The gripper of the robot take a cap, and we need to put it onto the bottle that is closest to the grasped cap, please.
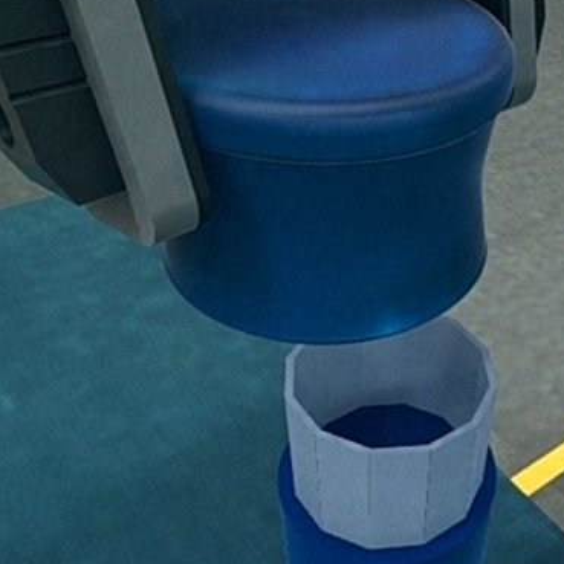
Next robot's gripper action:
Shift the cap 9.8 mm to the right and 6.0 mm further from the camera. Then slide it straight on.
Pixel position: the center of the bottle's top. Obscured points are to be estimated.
[391, 372]
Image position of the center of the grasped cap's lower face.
[331, 240]
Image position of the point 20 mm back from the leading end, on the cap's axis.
[324, 115]
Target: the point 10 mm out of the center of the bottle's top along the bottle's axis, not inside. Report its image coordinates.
[392, 332]
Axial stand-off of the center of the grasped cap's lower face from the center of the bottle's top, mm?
34.1 mm
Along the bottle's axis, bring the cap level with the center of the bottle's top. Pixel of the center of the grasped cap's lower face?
[337, 396]
